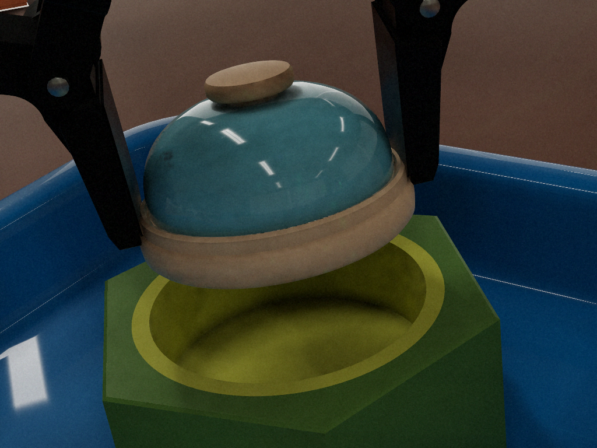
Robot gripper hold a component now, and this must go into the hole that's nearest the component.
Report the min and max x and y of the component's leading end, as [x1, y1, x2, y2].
[144, 175, 415, 291]

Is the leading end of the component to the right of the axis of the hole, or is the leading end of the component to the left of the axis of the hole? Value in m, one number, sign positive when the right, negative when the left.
0.001

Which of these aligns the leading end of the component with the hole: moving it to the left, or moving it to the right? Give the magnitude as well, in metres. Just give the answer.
left, 0.001 m

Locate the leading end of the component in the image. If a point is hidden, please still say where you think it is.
[279, 226]

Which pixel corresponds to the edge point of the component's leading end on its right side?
[413, 199]

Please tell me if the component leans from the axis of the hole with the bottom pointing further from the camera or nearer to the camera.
nearer

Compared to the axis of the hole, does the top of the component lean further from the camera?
yes

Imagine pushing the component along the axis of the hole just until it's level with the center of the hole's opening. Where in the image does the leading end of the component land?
[292, 305]

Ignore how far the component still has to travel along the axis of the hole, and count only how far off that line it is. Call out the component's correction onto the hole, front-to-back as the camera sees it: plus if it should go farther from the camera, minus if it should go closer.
+4 mm

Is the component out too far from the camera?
No

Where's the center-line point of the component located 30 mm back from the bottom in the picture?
[255, 109]

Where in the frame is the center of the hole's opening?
[286, 296]

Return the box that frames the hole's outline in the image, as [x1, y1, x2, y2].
[149, 228, 426, 383]

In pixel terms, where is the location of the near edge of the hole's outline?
[300, 379]
